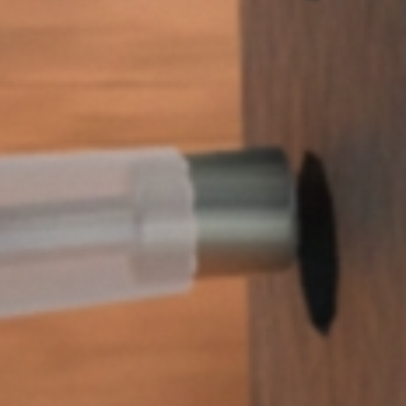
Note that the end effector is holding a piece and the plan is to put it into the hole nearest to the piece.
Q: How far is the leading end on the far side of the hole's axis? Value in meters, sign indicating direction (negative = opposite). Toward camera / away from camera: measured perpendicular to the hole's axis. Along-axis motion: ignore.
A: -0.004

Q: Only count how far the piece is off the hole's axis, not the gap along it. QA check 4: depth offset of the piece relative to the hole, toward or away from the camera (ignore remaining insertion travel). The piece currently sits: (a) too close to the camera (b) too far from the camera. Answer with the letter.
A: a
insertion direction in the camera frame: [0.95, -0.03, 0.30]
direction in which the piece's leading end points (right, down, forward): [0.96, -0.05, 0.27]
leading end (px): (287, 208)

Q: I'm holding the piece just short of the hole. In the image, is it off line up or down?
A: up
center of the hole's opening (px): (316, 243)
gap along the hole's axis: 0.003 m
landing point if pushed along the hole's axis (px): (325, 205)

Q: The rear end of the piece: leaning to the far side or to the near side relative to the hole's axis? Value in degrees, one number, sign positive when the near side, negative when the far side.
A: -2.4

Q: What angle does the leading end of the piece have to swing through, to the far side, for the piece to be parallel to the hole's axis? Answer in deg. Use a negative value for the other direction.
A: 2.4

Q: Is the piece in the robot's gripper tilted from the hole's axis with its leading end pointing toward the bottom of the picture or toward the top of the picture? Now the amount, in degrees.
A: 0.6° up
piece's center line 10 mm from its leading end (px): (144, 222)
